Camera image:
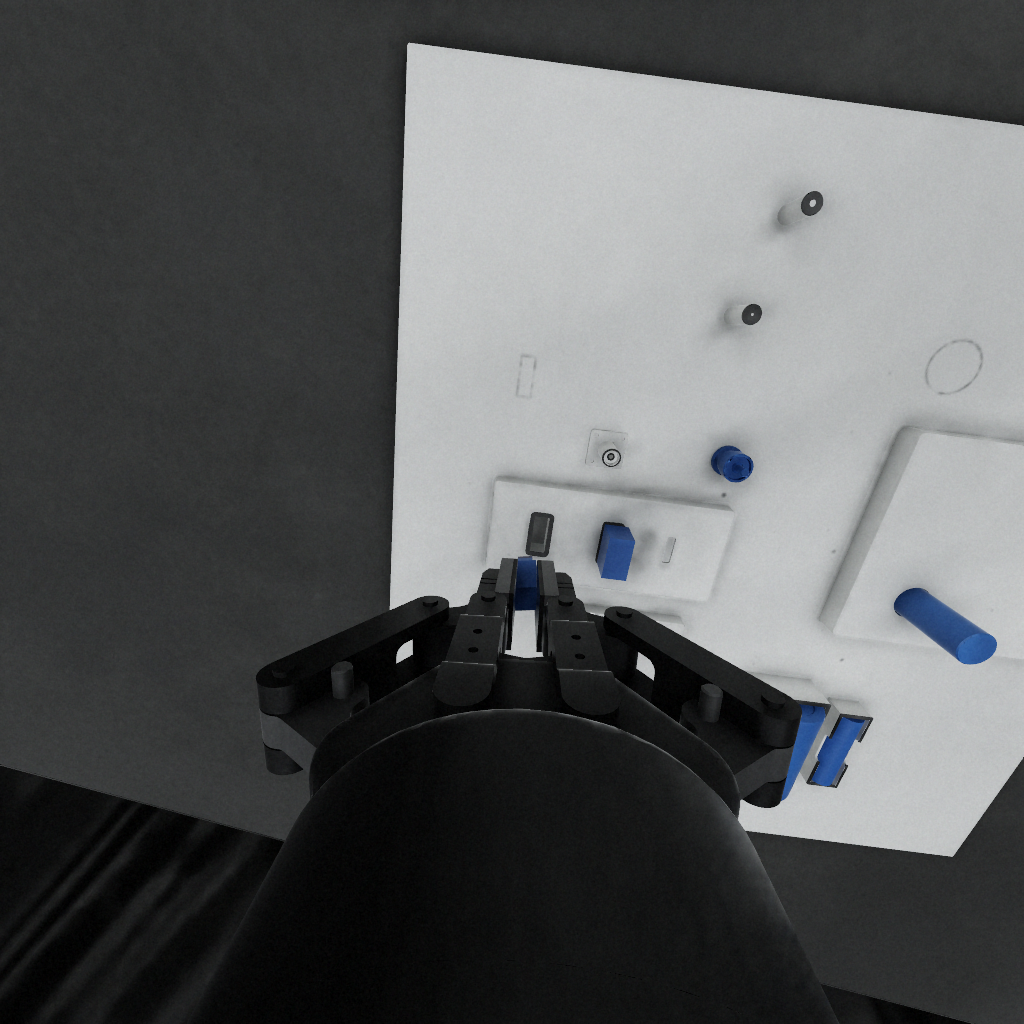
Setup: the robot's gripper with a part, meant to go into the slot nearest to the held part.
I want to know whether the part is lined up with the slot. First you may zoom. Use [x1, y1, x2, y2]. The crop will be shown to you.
[470, 470, 630, 630]
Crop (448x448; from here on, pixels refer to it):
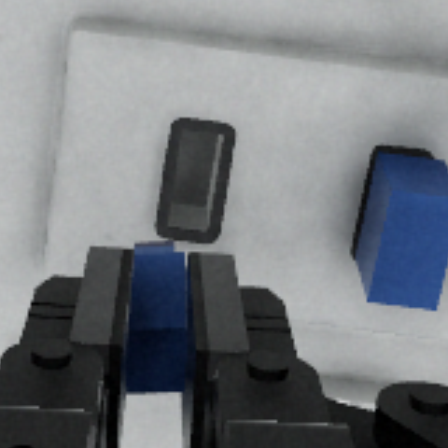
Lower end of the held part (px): (157, 294)
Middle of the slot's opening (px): (195, 181)
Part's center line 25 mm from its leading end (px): (156, 356)
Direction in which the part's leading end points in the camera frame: [0.03, -0.22, 0.98]
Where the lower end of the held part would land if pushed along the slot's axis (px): (159, 219)
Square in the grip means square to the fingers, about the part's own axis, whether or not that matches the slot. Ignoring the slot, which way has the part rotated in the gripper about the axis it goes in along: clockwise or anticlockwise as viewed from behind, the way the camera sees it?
anticlockwise
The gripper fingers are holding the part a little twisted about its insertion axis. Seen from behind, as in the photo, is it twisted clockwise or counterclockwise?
Counterclockwise
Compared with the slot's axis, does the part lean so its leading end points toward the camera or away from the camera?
Away
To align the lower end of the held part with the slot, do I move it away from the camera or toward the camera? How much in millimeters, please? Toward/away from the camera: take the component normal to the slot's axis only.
Toward, 7.4 mm
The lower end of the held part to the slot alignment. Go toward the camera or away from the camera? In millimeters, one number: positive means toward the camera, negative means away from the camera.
7.4
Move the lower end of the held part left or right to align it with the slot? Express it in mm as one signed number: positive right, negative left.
6.4
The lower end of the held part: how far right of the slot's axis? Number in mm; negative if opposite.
-6.4
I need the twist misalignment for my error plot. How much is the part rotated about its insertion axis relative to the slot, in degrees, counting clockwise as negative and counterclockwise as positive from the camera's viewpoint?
11°
